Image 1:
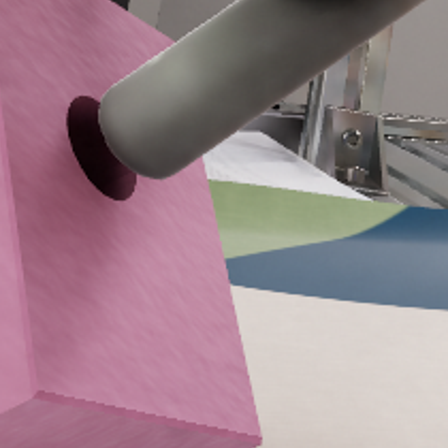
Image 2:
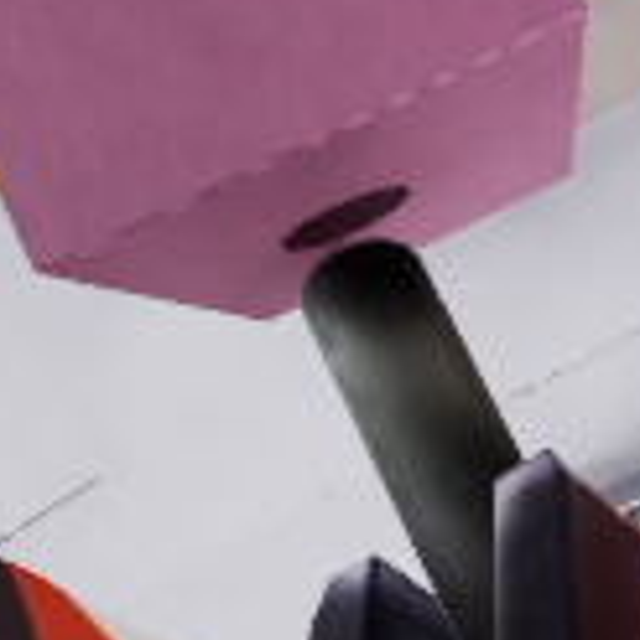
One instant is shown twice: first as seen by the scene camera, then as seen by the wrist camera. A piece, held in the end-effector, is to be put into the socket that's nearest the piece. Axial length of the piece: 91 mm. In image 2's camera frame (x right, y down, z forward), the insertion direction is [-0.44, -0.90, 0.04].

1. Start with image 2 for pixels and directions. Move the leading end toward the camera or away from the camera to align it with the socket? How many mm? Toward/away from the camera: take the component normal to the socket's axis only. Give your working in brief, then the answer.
Image 2: leading end at (346, 254), socket at (346, 219)
Image 1: leading end at (115, 150), socket at (102, 147)
Let g be the gap along the axis, d the offset away from image 2's camera, and s the offset to the right in image 2
s ≈ -1.8 mm
In image 2 it looks 3.8 mm out along the axis: 0.98 g + 0.22 d = 3.8
In image 1 it looks 1.1 mm across the axis (down is positive): 0.78 d + 0.62 s = 1.1
Solving: g = 3.2 mm, d = 2.8 mm
So: Toward, 2.8 mm
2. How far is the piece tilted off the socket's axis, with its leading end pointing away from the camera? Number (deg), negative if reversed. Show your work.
If it were straight, the piece would be seen about 79° from end-on
It's seen about 67° from end-on
Its rear end leans 79 - 67 = 12° toward the camera, so its leading end points away from the camera
So: 12
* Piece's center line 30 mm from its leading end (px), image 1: (288, 31)
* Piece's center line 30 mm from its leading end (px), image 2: (455, 476)
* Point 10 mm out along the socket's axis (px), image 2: (383, 295)
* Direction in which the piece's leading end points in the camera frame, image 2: [-0.46, -0.86, 0.24]
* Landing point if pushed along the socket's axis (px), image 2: (335, 230)
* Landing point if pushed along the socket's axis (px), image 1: (96, 159)
